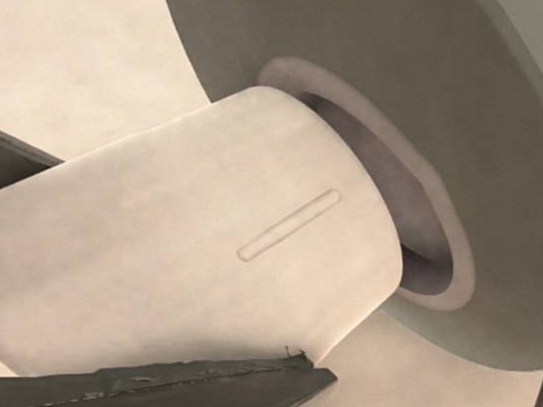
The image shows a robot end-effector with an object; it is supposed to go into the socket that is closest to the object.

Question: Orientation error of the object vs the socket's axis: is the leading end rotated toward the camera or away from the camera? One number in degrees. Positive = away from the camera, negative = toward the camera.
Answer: +6

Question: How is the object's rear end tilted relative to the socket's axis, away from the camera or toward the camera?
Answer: toward

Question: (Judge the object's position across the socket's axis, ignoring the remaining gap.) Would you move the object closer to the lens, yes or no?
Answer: Yes

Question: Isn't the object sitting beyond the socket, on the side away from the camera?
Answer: Yes

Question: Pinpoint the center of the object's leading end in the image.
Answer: [323, 206]

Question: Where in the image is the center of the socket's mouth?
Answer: [363, 212]

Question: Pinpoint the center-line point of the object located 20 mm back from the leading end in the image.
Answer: [230, 268]

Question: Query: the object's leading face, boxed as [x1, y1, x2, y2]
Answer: [242, 84, 405, 293]

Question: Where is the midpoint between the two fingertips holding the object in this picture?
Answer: [205, 303]

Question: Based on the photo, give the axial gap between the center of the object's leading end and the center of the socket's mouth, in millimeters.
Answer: 4.2 mm

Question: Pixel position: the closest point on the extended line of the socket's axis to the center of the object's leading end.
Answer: [347, 225]

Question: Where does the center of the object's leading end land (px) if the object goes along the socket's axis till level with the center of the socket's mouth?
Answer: [339, 193]

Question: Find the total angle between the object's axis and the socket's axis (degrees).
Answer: 7 degrees
